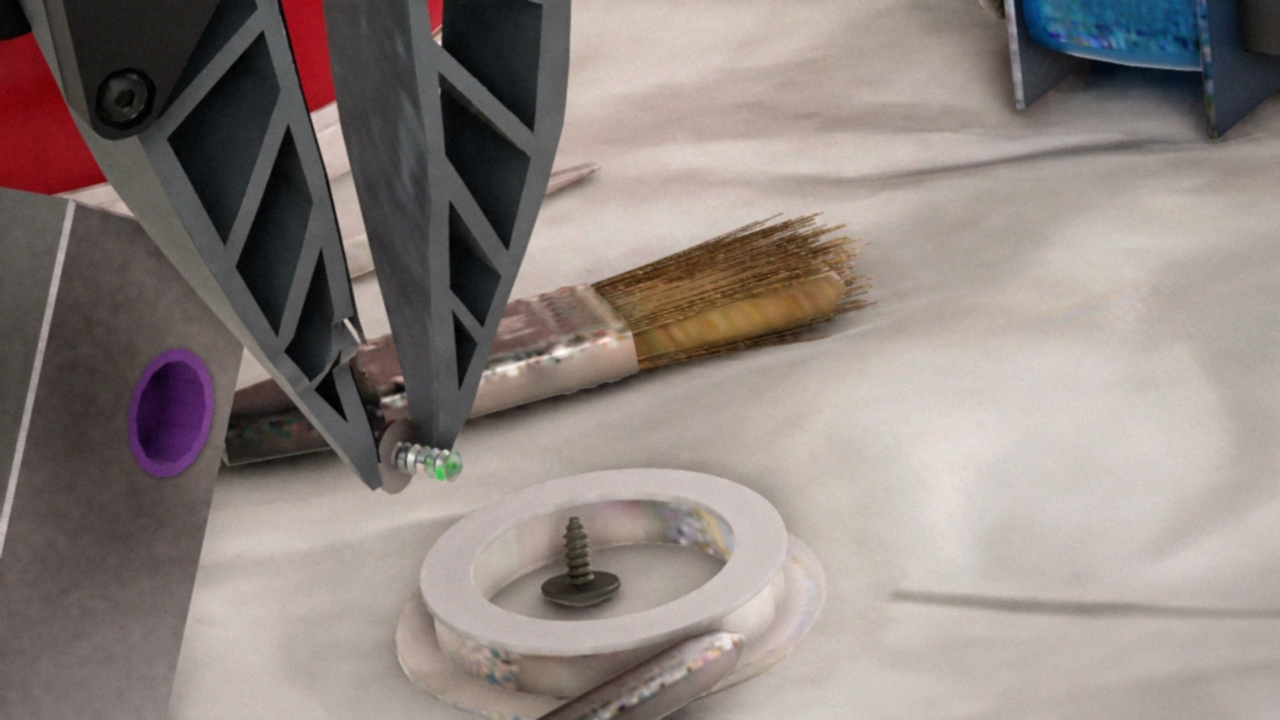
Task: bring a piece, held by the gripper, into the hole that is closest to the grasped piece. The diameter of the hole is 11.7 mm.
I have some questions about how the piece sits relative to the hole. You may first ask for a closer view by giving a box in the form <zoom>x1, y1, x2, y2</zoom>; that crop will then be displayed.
<zoom>10, 160, 570, 720</zoom>
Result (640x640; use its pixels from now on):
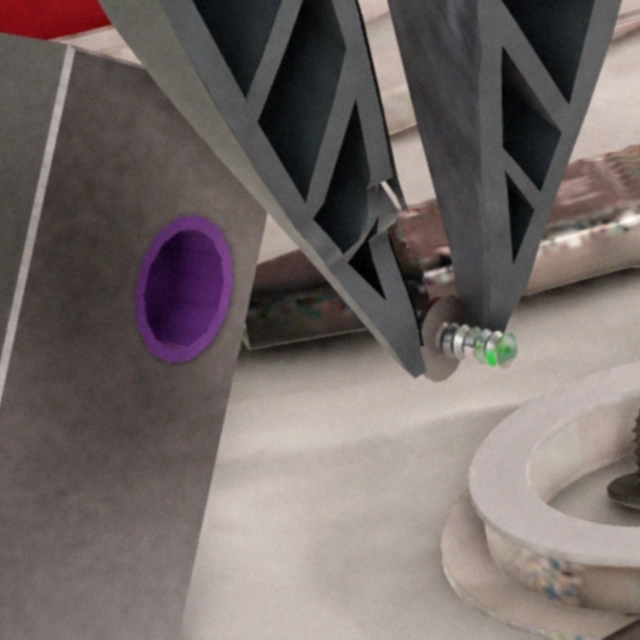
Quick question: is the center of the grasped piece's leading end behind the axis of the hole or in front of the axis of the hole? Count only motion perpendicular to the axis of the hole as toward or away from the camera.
Behind
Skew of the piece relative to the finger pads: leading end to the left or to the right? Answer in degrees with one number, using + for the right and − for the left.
-31.5
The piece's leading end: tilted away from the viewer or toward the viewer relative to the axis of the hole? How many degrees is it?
3.8° toward
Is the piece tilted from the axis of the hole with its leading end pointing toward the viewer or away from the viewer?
Toward
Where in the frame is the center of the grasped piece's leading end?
[424, 334]
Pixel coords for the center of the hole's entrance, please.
[184, 289]
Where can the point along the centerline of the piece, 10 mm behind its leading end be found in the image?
[514, 352]
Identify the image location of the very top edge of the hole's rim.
[196, 229]
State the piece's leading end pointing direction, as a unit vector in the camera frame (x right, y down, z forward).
[-0.86, -0.15, 0.49]
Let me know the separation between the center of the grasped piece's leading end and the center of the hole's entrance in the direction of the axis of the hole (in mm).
24.8
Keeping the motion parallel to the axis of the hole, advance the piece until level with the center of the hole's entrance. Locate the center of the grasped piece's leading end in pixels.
[219, 294]
